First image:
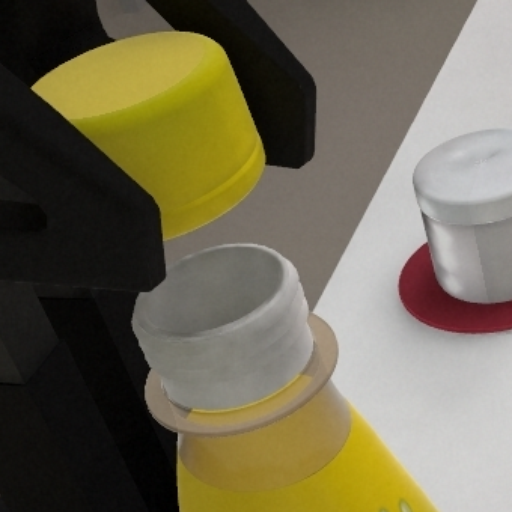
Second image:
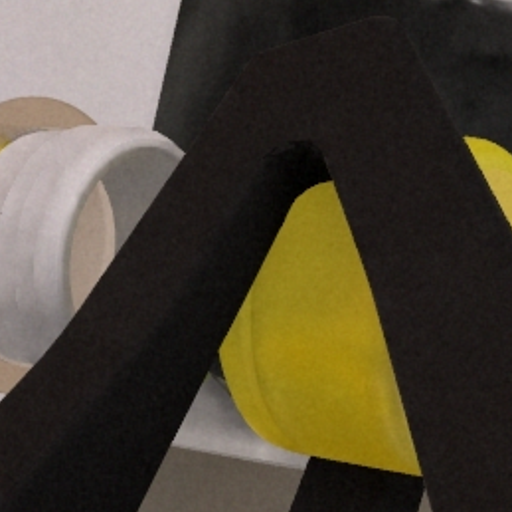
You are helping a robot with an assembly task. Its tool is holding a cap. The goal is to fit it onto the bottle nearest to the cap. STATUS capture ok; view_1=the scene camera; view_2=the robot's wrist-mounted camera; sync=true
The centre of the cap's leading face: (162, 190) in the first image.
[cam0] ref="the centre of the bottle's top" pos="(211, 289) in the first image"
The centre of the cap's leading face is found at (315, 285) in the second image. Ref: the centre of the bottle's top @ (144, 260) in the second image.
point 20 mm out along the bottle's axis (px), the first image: (168, 177)
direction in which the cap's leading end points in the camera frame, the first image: [0.22, 0.75, 0.63]
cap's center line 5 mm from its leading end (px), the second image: (359, 292)
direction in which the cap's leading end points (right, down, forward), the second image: [-0.80, -0.11, 0.59]
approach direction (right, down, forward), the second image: [-0.82, -0.09, 0.57]
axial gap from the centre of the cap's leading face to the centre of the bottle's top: 19.3 mm
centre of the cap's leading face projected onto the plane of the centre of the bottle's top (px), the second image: (160, 265)
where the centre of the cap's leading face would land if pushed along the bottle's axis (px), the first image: (205, 299)

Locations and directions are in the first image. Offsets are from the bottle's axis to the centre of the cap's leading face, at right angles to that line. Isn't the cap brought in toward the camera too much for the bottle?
Yes

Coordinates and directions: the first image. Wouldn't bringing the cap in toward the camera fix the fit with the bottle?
No

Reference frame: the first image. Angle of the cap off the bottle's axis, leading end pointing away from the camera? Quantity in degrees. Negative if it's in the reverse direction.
-1.8

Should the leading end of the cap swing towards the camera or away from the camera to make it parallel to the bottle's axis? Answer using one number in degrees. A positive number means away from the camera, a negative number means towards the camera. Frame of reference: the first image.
1.8

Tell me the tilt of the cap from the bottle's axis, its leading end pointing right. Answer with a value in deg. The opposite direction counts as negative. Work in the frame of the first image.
0.5
